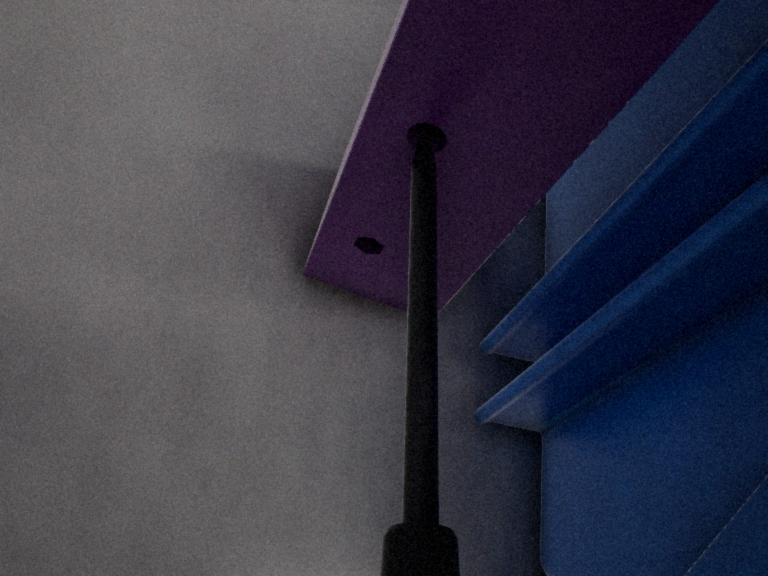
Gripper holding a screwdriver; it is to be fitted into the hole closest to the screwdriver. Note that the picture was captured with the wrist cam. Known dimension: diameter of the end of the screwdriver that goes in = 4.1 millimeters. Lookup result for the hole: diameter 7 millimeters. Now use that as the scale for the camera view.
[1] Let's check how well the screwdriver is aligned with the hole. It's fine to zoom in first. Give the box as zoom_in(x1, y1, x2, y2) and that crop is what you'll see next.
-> zoom_in(320, 100, 490, 270)
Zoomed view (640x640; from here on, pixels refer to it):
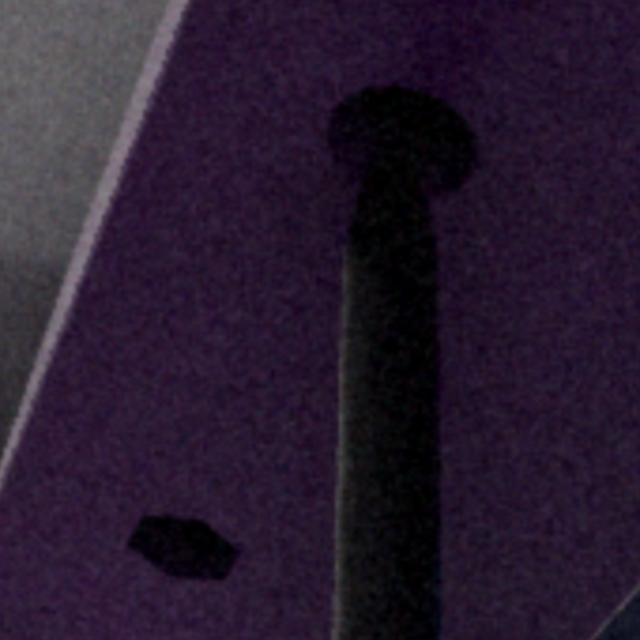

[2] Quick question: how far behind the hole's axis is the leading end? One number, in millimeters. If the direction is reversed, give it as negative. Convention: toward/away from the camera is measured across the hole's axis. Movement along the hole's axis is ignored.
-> 0

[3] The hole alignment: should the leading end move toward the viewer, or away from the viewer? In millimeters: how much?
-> 0 mm

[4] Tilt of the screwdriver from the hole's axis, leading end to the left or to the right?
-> Left

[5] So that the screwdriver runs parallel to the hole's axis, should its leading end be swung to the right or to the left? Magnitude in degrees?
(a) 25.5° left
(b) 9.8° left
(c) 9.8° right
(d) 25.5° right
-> c

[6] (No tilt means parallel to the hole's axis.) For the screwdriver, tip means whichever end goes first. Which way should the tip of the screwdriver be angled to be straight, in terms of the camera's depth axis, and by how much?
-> Toward the camera, 7.5°
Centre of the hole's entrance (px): (401, 144)
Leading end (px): (391, 158)
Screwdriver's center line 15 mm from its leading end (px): (389, 401)
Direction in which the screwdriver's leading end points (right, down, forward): [0.04, -0.80, 0.59]
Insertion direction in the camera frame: [0.23, -0.84, 0.49]

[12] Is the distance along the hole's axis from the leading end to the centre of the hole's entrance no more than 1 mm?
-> Yes
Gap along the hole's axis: 1 mm
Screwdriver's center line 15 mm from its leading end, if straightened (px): (321, 419)
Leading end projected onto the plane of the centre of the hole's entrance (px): (395, 146)
